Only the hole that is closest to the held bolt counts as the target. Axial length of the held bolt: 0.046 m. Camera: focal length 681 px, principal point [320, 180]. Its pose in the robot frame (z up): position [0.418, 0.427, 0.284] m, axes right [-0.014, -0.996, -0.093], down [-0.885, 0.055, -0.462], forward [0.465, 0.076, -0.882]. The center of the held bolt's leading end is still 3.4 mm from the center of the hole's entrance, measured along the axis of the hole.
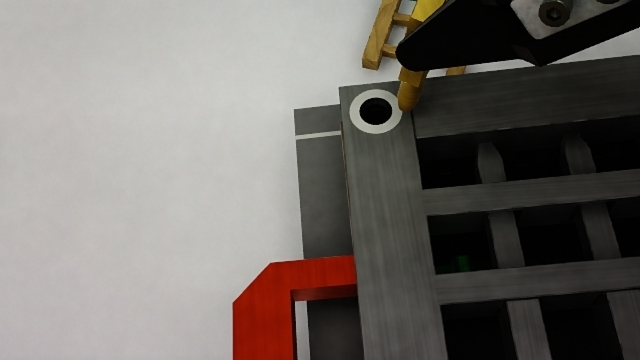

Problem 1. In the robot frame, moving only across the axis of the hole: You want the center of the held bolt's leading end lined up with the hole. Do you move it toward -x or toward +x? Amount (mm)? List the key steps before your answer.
Move to the right ≈ -8.1 mm, along [-0.06, -1.00, 0.00]
Move further from the camera ≈ 1.3 mm, along [1.00, -0.06, 0.00]
x: -8.1 × -0.06 + 1.3 × 1.0 = 1.8 mm
=> +x, 1.8 mm

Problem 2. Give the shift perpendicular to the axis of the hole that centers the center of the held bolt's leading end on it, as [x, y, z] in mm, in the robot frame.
[1.8, 8.0, 0.0]

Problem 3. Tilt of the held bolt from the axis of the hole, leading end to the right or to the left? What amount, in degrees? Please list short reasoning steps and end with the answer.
Leading end at [404, 108]
30 mm back along its center line: [432, 20]
If it were straight, that would be at [406, 38]
The difference has a component of 26.2 px to the right
At about 4.17 px/mm, that's 26.2 / 4.17 = 6.3 mm
Its back end leans asin(6.3 / 30) = 12° that way, so its leading end points to the left
=> left, 12°

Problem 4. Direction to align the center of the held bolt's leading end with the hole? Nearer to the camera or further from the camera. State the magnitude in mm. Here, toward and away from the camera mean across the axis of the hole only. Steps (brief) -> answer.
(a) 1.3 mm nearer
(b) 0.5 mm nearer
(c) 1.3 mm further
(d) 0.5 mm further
Leading end at [404, 108], hole at [375, 111]
Gap along the axis ≈ 3.4 mm
Pushed straight in, it lands at [404, 114]
Its miss has a component of 3.8 px nearer to the camera
Scale that way ≈ 2.96 px/mm
Offset = 3.8 / 2.96 = 1.3 mm
=> c

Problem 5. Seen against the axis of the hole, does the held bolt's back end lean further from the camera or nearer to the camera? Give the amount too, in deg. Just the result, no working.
further, 13°

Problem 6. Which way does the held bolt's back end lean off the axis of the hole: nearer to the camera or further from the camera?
further

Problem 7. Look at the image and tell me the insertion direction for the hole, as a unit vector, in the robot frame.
[0.00, 0.00, -1.00]
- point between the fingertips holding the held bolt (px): [423, 33]
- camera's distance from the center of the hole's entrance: 19.6 cm
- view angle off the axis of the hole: 33°
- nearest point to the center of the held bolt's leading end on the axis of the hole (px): [375, 104]
